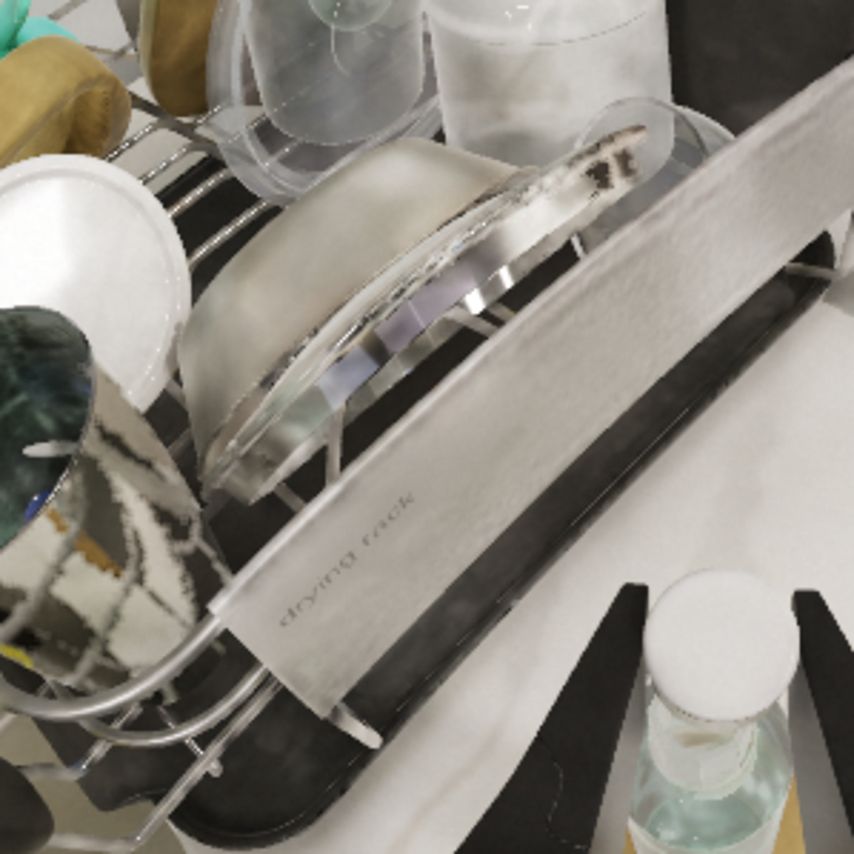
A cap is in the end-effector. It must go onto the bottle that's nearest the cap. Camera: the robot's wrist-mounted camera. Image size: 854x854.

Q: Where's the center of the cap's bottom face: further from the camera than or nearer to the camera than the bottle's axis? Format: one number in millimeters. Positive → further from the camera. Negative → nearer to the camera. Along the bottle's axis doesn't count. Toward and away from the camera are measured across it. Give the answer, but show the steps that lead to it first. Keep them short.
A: Bottom at (719, 660), bottle at (700, 711)
Gap along the axis ≈ 10.4 mm
Pushed straight on, it lands at (718, 683)
Its miss has a component of 27.8 px further from the camera
Scale that way ≈ 5.51 px/mm
Offset = 27.8 / 5.51 = 5.0 mm
Answer: +5.0
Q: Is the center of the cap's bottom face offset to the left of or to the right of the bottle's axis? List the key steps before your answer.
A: Bottom at (719, 660), bottle at (700, 711)
Gap along the axis ≈ 10.4 mm
Pushed straight on, it lands at (718, 683)
Its miss has a component of 17.6 px to the right
Scale that way ≈ 5.85 px/mm
Offset = 17.6 / 5.85 = 3.0 mm
Answer: Right
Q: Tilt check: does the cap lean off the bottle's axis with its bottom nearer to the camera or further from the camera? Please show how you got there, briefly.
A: Bottom at (719, 660)
20 mm back along its center line: (721, 643)
If it were straight, that would be at (720, 609)
The difference has a component of 32.4 px nearer to the camera
At about 6.41 px/mm, that's 32.4 / 6.41 = 5.1 mm
Its top leans asin(5.1 / 20) = 15° that way, so its bottom points further from the camera
Answer: Further
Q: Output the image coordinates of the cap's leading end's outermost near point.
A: (718, 731)
